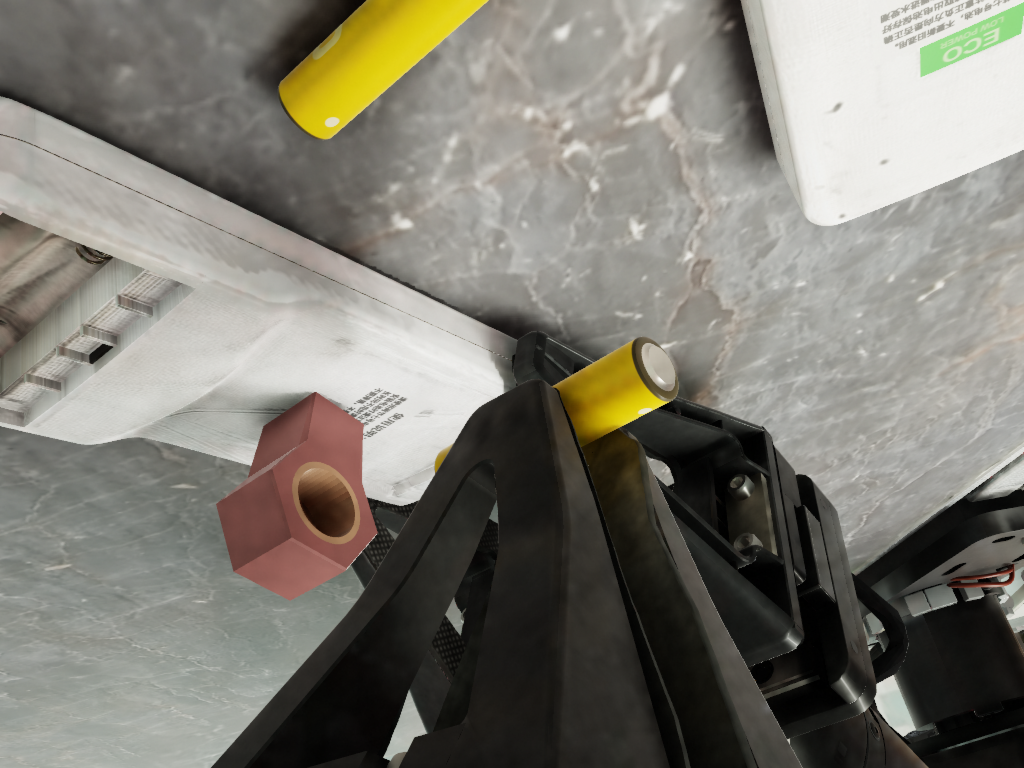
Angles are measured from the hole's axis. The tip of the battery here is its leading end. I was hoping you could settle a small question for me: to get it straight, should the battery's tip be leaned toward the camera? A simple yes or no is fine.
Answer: Yes
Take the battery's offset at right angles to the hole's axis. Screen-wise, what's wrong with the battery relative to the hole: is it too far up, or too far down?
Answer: It's too far down on the screen.
